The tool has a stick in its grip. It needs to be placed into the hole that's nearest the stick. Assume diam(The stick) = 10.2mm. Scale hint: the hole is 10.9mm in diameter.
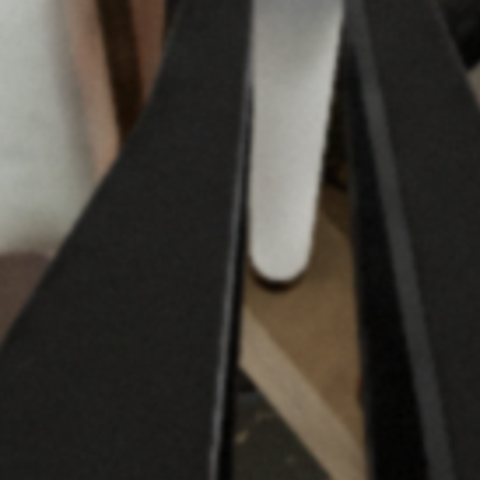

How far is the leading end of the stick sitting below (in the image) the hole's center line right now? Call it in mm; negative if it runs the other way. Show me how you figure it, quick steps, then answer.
Leading end at (279, 252), hole at (277, 263)
Gap along the axis ≈ 9.5 mm
Pushed straight in, it lands at (276, 264)
Its miss has a component of 0.4 px down in the image
Scale that way ≈ 5.39 px/mm
Offset = 0.4 / 5.39 = 0.1 mm
Answer: 0.1
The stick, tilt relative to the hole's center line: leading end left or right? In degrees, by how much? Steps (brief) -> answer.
Leading end at (279, 252)
50 mm back along its center line: (285, 161)
If it were straight, that would be at (302, 177)
The difference has a component of 16.5 px left
At about 6.9 px/mm, that's 16.5 / 6.9 = 2.4 mm
Its tail end leans asin(2.4 / 50) = 3° that way, so its leading end points right
Answer: 3° right
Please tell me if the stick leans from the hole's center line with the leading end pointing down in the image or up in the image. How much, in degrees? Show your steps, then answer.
Leading end at (279, 252)
50 mm back along its center line: (285, 161)
If it were straight, that would be at (302, 177)
The difference has a component of 16.5 px up in the image
At about 6.69 px/mm, that's 16.5 / 6.69 = 2.5 mm
Its tail end leans asin(2.5 / 50) = 3° that way, so its leading end points down in the image
Answer: 3° down
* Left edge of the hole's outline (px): (247, 263)
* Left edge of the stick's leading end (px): (250, 253)
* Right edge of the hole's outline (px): (307, 263)
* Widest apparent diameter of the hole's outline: 61 px
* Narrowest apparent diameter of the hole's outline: 58 px
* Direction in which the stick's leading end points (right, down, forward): [0.03, 0.42, 0.91]
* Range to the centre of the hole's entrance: 25.8 cm
